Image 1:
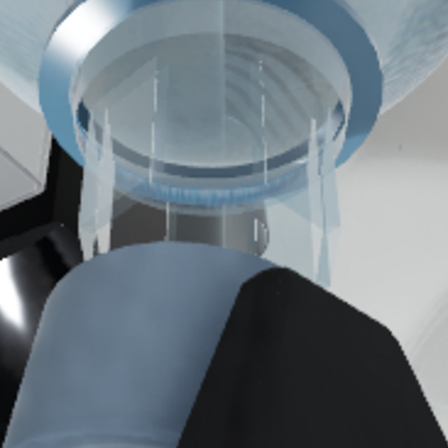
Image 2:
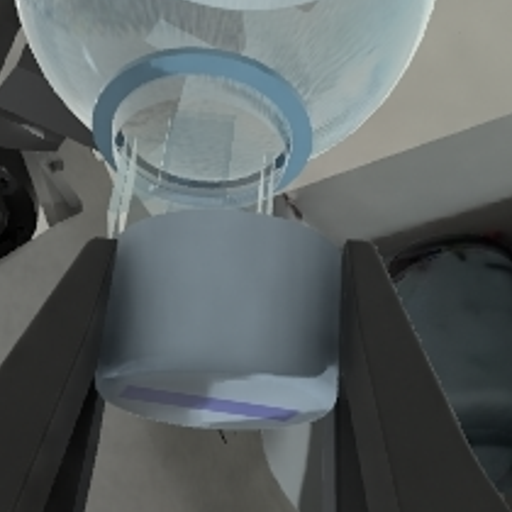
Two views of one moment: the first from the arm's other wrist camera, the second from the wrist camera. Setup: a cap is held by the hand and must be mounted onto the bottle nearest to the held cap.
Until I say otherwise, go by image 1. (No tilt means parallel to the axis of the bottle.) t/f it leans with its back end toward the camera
true
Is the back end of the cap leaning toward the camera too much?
Yes
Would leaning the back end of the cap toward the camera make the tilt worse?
Yes
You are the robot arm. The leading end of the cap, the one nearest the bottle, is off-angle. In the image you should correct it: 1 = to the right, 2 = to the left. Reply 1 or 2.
2
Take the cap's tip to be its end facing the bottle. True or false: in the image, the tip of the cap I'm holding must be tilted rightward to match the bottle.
False
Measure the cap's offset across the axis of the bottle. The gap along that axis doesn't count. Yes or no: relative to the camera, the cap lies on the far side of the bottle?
Yes
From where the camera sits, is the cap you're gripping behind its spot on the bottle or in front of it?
Behind
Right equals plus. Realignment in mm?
0.6 mm
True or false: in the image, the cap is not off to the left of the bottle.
False
